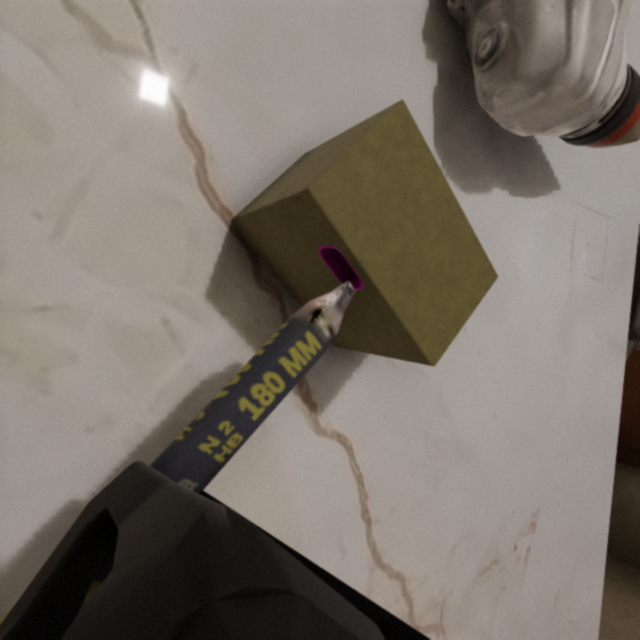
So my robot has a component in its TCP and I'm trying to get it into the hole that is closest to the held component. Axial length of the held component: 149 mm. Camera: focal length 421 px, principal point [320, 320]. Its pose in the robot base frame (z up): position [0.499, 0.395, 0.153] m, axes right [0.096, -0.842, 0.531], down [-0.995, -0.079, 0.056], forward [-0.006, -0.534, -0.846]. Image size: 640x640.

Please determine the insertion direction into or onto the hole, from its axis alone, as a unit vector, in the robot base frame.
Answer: [0.76, -0.65, 0.00]

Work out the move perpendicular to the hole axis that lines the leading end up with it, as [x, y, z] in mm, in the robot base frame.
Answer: [0.9, 1.0, -10.8]

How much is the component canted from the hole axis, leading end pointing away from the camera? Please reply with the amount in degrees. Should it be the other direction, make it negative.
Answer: -1.3

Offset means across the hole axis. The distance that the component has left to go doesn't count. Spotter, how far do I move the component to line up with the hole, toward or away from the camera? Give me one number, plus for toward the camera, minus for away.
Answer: -9.3 mm

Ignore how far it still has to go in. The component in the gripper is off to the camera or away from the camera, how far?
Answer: To the camera, 9.3 mm.

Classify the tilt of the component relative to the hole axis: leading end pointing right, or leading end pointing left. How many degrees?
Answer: 1.1° right

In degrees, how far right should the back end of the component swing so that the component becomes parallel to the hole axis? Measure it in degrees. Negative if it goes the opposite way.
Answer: 1.1

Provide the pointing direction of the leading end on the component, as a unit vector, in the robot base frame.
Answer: [0.75, -0.66, 0.03]

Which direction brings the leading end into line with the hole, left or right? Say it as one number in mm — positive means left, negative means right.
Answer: 5.7

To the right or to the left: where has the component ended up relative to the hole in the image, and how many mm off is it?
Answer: To the right, 5.7 mm

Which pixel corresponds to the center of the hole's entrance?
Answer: [341, 268]

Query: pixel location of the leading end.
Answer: [351, 286]

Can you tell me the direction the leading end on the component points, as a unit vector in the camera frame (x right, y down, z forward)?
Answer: [0.64, -0.70, 0.32]

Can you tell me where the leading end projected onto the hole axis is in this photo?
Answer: [327, 283]

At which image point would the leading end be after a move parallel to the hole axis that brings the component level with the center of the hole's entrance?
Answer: [365, 270]
